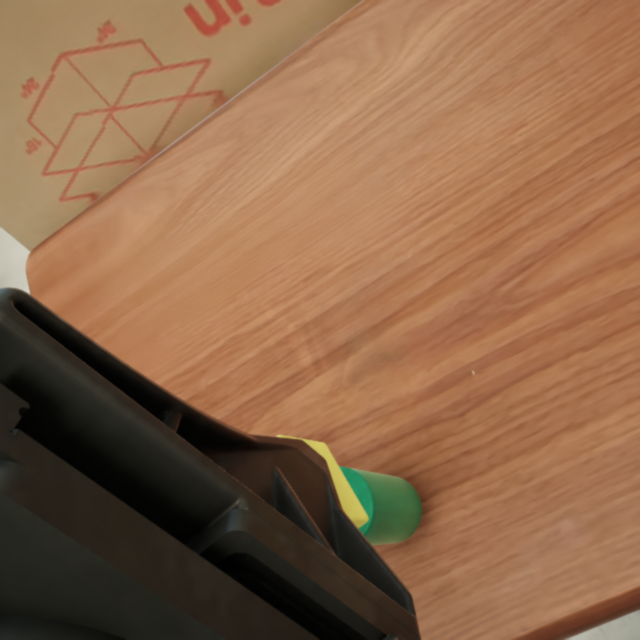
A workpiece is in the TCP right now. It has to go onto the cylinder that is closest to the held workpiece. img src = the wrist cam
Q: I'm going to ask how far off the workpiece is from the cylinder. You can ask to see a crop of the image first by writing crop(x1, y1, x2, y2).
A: crop(240, 420, 440, 620)
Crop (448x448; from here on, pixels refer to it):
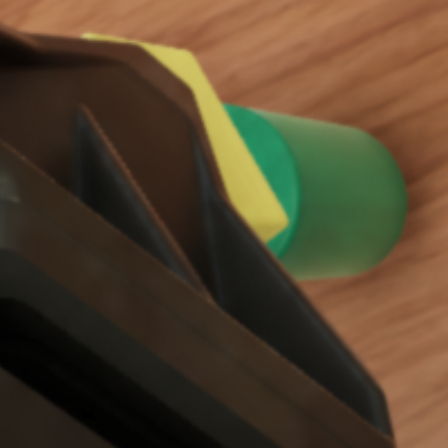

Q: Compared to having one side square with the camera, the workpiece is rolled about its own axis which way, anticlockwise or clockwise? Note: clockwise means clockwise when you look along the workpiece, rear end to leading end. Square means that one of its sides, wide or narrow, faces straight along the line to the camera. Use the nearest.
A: Anticlockwise

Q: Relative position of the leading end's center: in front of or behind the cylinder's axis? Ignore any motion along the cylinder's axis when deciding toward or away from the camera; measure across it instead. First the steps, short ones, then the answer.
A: Leading end at (171, 188), cylinder at (215, 194)
Gap along the axis ≈ 22.7 mm
Pushed straight on, it lands at (231, 190)
Its miss has a component of 16.5 px toward the viewer
Scale that way ≈ 5.59 px/mm
Offset = 16.5 / 5.59 = 3.0 mm
Answer: In front

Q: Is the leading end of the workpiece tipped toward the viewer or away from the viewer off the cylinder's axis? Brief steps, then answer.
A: If it were straight, the workpiece would be seen about 26° from end-on
It's seen about 31° from end-on
Its rear end leans 31 - 26 = 5° away from the viewer, so its leading end points toward the viewer
Answer: Toward
